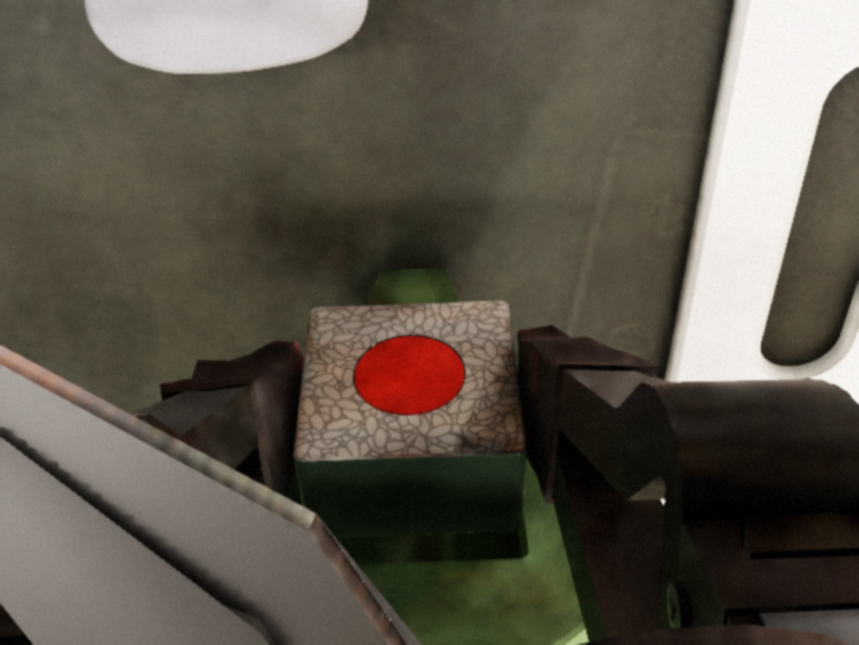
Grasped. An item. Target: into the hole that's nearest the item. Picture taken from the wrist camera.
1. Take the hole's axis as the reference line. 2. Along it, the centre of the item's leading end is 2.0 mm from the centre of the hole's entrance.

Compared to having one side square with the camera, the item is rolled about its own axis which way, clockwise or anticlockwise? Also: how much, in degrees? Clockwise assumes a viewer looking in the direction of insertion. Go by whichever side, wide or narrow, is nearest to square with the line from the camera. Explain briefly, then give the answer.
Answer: Across its leading end, its midline runs from (315, 456) to (513, 449)
Square to the camera, that would run from (315, 459) to (513, 446)
So it's rolled about 2° clockwise
=> 2 deg clockwise

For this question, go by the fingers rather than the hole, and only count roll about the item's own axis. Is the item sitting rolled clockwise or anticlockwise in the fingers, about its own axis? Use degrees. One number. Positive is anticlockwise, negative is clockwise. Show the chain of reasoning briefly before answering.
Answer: Across its leading end, its midline runs from (315, 456) to (513, 449)
Square in the fingers, that would run from (315, 457) to (513, 448)
So it's rolled about 1° clockwise
=> -1

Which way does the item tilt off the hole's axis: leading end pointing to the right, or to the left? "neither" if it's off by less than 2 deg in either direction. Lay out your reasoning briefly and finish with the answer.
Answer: Leading end at (414, 453)
20 mm back along its center line: (409, 375)
If it were straight, that would be at (409, 369)
The difference has a component of 0.7 px to the left
At about 5.94 px/mm, that's 0.7 / 5.94 = 0.1 mm
Its rear end leans asin(0.1 / 20) = 0° that way
=> neither

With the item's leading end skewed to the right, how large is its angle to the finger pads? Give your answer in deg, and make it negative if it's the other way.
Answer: 0

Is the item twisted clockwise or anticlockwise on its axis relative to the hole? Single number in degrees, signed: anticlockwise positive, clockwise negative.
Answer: 0

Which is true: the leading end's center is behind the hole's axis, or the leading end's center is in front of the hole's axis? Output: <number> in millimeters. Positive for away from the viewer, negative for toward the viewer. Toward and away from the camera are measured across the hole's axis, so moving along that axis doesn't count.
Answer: 4.3

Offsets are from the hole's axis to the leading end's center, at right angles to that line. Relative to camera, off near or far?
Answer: Far

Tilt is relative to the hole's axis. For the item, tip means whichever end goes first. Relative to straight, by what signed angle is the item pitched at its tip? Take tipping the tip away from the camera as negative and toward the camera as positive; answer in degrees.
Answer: -4°
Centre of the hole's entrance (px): (415, 478)
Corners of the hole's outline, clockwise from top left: (319, 411), (509, 404), (529, 558), (302, 566)
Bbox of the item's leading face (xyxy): [307, 378, 523, 540]
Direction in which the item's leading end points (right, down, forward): [0.03, 0.74, 0.67]
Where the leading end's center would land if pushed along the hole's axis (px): (414, 460)
